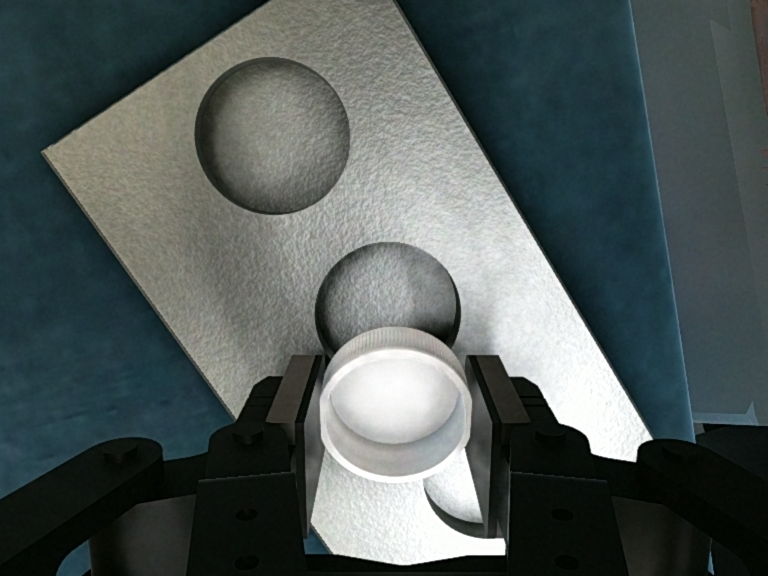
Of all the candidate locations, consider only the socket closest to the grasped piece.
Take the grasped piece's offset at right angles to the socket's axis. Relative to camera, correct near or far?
Near

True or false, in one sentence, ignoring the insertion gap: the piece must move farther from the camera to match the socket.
False, it must not move farther from the camera.

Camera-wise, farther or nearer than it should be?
Farther

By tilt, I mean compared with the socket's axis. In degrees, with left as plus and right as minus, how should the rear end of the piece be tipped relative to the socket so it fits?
-6°

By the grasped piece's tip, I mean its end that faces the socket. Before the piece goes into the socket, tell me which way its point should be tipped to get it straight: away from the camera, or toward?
Away

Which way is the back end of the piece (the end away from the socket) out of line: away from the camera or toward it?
Away from the camera
